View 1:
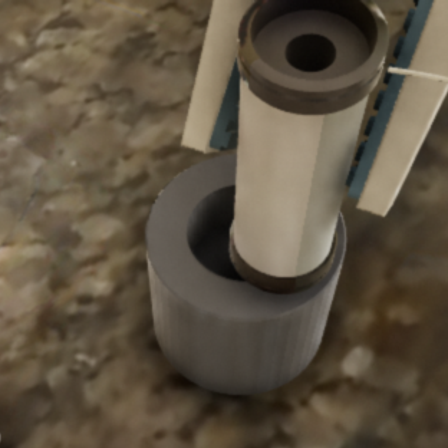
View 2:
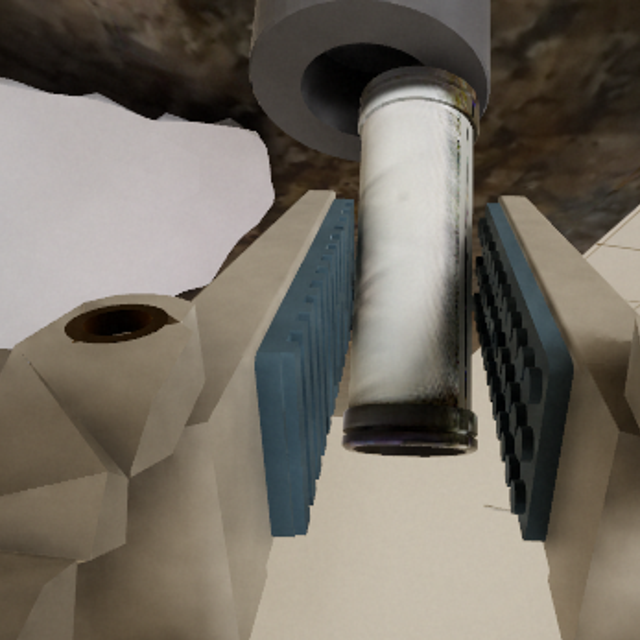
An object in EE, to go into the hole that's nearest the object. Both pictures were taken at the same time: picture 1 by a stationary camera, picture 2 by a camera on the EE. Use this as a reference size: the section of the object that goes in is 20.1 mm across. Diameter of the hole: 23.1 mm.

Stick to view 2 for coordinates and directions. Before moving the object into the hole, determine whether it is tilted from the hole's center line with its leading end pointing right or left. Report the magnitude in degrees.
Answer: Left, 1°
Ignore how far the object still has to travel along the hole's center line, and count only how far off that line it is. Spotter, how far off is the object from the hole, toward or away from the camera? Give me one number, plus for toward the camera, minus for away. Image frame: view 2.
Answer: -1.1 mm
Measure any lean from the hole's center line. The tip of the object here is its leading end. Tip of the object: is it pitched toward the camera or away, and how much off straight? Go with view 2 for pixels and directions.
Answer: Toward, 2°
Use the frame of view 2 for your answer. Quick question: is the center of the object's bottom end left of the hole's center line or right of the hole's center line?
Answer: Right
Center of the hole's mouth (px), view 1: (244, 231)
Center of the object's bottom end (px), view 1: (281, 250)
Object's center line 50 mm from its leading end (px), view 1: (308, 75)
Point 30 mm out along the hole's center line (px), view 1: (253, 133)
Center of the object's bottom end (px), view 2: (419, 105)
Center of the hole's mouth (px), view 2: (370, 95)
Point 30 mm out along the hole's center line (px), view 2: (360, 260)
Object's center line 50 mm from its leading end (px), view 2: (412, 394)
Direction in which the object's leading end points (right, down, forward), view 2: [0.02, -0.97, 0.23]
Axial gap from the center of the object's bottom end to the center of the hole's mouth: 0.3 mm
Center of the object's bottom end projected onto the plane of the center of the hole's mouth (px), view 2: (419, 103)
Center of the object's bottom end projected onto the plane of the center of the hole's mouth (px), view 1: (281, 251)
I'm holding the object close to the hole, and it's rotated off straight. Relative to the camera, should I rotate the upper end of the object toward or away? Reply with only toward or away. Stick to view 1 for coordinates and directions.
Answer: away
